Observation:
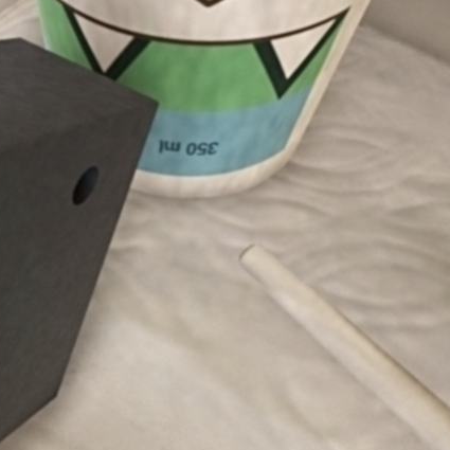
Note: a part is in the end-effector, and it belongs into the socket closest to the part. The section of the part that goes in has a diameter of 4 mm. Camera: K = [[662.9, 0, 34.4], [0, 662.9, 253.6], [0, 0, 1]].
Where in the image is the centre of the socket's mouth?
[85, 185]

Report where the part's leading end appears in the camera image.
[246, 251]

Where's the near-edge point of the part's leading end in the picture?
[243, 249]

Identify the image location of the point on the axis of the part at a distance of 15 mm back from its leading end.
[347, 343]

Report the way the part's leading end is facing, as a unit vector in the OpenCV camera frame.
[-0.62, -0.68, 0.40]

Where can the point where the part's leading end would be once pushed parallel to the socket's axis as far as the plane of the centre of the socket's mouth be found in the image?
[93, 169]

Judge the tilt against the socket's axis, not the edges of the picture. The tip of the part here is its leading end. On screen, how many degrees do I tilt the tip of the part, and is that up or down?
14°, down

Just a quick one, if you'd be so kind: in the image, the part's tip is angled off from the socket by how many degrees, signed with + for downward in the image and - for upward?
-14°

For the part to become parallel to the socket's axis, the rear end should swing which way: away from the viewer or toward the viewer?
away

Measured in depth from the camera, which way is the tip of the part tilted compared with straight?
Away from the camera

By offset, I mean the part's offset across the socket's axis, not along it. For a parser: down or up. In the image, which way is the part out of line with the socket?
up
